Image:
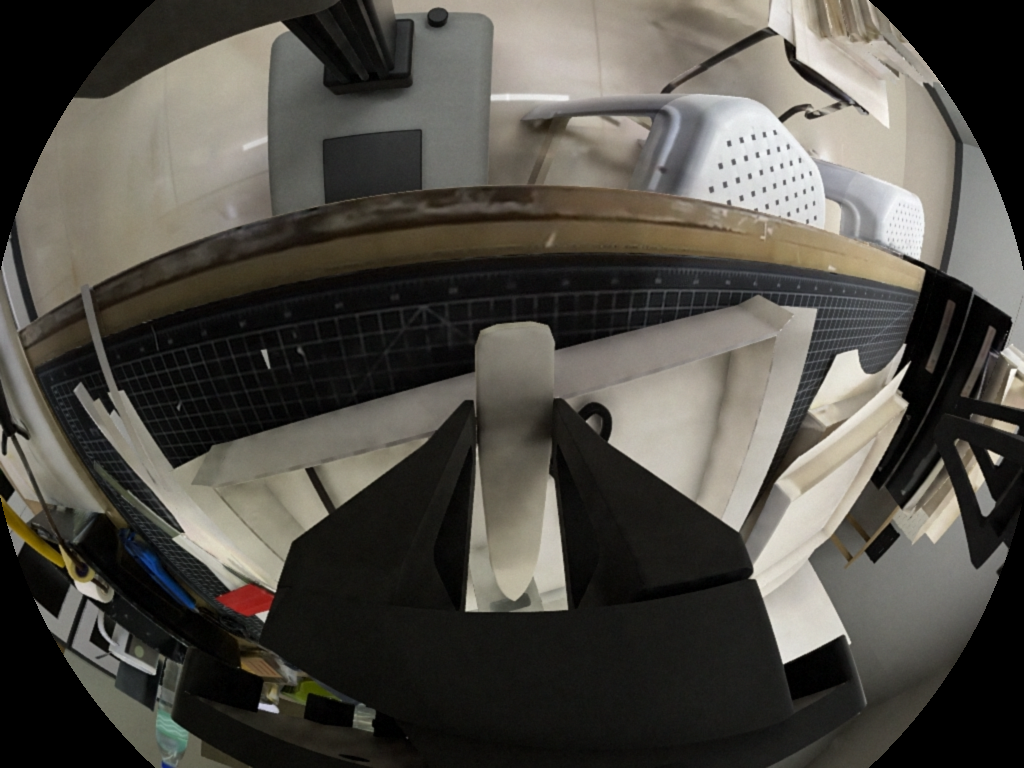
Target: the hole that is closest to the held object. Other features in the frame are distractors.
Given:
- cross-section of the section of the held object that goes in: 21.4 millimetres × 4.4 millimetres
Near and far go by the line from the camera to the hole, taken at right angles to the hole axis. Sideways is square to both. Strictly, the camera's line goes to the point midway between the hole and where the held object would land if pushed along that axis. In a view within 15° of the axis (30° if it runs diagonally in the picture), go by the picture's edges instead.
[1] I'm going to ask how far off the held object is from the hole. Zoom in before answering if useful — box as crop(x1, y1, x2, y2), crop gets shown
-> crop(450, 530, 560, 640)
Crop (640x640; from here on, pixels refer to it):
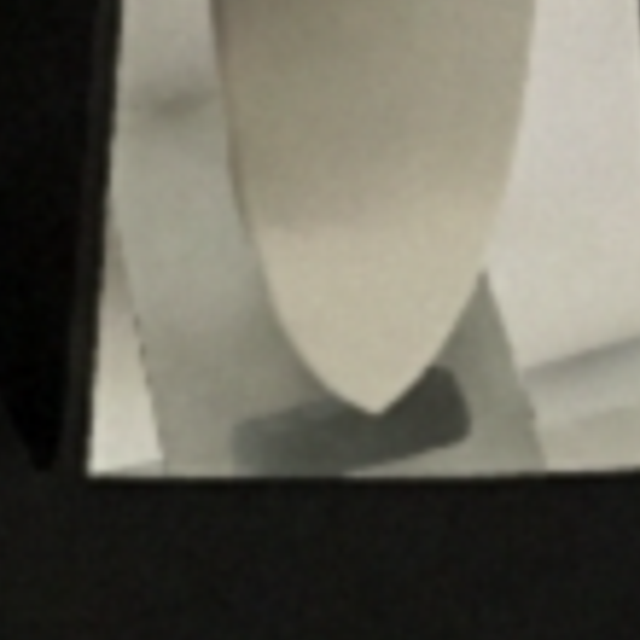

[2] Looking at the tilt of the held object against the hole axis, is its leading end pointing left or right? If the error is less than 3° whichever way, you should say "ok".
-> Left

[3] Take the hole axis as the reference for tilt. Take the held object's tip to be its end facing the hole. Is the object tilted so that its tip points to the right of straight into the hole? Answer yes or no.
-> no
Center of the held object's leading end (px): x=372, y=399
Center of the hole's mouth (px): x=349, y=432
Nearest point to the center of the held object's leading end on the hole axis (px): x=336, y=409
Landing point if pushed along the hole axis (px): x=384, y=423
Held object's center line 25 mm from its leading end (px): x=373, y=313

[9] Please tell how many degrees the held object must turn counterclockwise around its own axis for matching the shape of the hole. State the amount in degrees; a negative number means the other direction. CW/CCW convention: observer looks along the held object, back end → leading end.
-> 3
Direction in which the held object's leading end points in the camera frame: [0.00, 0.82, 0.57]

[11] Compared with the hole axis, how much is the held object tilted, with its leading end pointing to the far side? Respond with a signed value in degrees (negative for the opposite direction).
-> 5
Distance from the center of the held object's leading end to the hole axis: 4 mm
